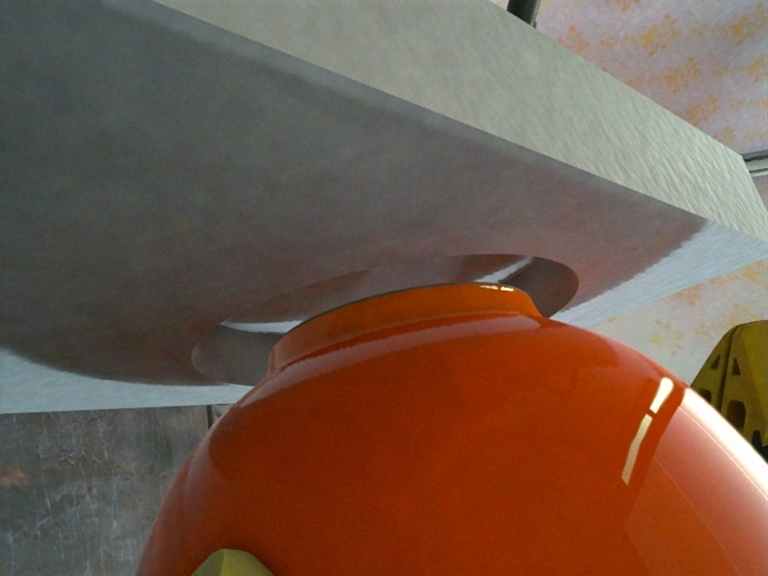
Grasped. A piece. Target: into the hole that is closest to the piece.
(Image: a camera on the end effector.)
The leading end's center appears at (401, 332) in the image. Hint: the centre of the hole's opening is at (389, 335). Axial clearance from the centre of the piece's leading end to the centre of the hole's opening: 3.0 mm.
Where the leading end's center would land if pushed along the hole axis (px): (398, 318)
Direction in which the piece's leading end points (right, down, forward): [-0.20, -0.92, 0.35]
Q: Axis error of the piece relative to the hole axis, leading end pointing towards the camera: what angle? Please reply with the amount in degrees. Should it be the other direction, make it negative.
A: -1
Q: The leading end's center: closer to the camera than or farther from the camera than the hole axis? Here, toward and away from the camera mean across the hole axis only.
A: Closer
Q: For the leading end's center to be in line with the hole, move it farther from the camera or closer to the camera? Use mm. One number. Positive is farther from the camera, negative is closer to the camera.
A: 11.5
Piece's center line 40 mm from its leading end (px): (445, 538)
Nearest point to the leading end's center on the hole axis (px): (391, 348)
